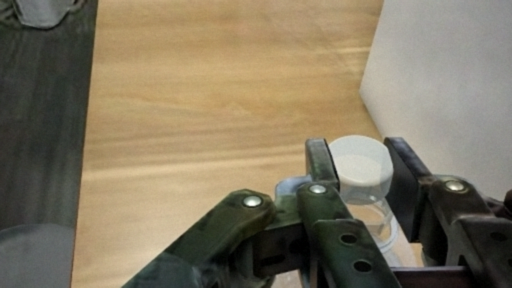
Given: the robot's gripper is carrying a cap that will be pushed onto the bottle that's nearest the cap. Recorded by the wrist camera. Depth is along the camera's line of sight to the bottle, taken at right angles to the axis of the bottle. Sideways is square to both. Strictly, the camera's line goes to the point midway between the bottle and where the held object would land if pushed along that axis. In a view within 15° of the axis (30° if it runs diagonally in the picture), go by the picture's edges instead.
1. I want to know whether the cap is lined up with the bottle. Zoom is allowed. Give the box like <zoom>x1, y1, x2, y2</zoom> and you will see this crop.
<zoom>260, 140, 400, 280</zoom>
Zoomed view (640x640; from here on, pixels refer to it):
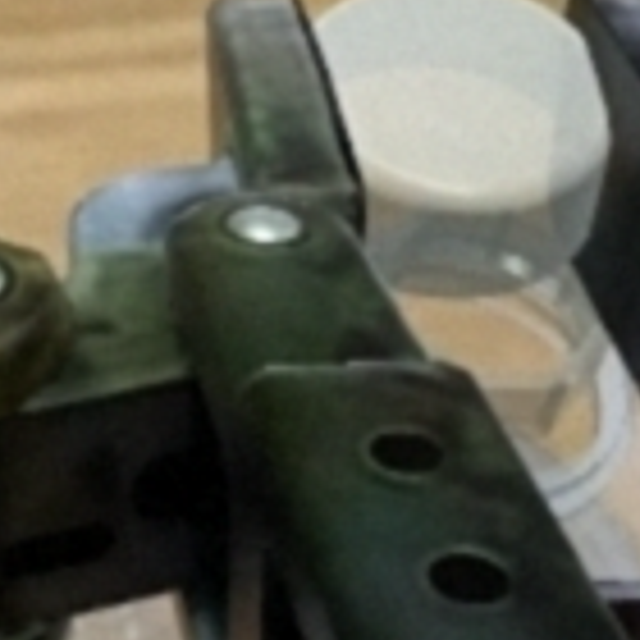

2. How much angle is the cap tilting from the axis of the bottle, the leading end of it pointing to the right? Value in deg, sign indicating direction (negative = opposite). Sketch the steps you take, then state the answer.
Leading end at [436, 177]
10 mm back along its center line: [451, 90]
If it were straight, that would be at [463, 95]
The difference has a component of 14.0 px to the left
At about 13.23 px/mm, that's 14.0 / 13.23 = 1.1 mm
Its top leans asin(1.1 / 10) = 6° that way, so its leading end points to the right
=> 6

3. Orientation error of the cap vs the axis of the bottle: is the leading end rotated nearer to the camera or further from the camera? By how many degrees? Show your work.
If it were straight, the cap would be seen about 42° from end-on
It's seen about 43° from end-on
Its top leans 43 - 42 = 1° further from the camera, so its leading end points nearer to the camera
=> 1° nearer

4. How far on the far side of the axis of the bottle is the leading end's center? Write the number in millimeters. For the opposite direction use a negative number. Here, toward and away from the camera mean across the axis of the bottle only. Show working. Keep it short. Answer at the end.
Leading end at [436, 177], bottle at [494, 289]
Gap along the axis ≈ 6.8 mm
Pushed straight on, it lands at [418, 228]
Its miss has a component of 30.4 px further from the camera
Scale that way ≈ 9.31 px/mm
Offset = 30.4 / 9.31 = 3.3 mm
=> 3.3

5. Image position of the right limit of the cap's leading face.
[593, 222]

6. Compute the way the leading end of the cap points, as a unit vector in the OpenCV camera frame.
[0.04, 0.73, 0.68]

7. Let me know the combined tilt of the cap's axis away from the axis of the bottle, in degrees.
6
